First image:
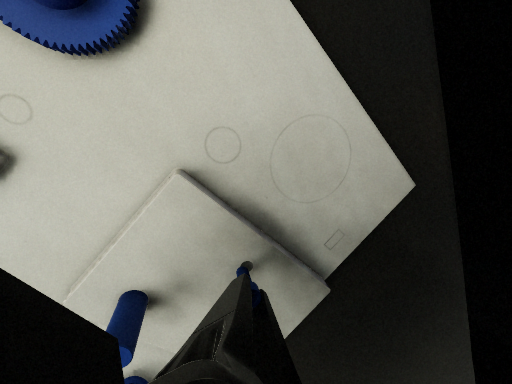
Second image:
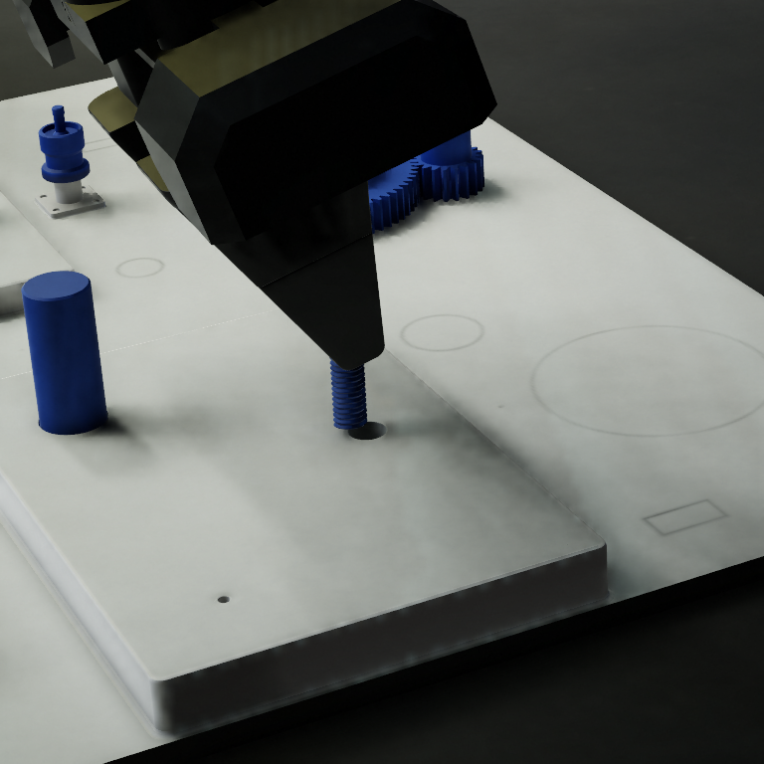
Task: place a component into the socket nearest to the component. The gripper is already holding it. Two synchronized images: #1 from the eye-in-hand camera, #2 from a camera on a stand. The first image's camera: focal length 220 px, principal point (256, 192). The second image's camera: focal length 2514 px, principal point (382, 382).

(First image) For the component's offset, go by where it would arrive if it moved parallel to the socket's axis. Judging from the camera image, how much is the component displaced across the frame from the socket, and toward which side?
3.9 mm toward the left

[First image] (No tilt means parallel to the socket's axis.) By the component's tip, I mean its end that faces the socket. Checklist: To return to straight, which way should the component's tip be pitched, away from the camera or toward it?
The tip should be pitched 6.2° toward the camera.

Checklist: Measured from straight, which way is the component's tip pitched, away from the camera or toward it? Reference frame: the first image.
The tip is pitched 6.2° away from the camera.

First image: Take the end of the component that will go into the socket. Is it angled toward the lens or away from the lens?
Away from the lens
